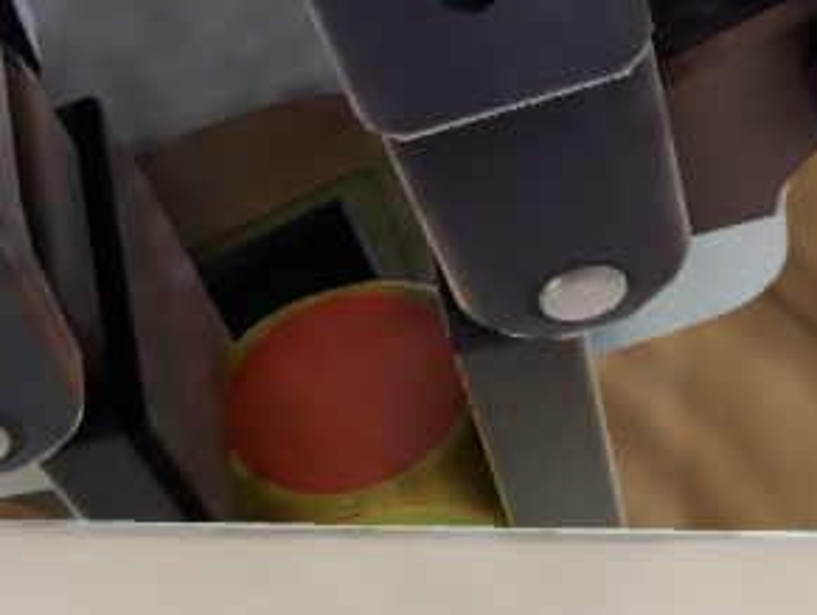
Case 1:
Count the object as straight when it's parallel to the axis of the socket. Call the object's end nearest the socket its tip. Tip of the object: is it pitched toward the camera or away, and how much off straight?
Away, 12.4°

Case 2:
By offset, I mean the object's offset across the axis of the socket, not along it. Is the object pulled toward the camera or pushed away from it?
pulled

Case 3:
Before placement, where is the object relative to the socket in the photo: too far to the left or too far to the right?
It's too far to the right.

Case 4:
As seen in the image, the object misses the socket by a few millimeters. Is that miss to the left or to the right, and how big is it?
To the right, 6 mm

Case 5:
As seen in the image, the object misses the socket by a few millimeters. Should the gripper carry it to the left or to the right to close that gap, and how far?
To the left, 6 mm

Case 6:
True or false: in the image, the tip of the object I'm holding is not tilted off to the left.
True
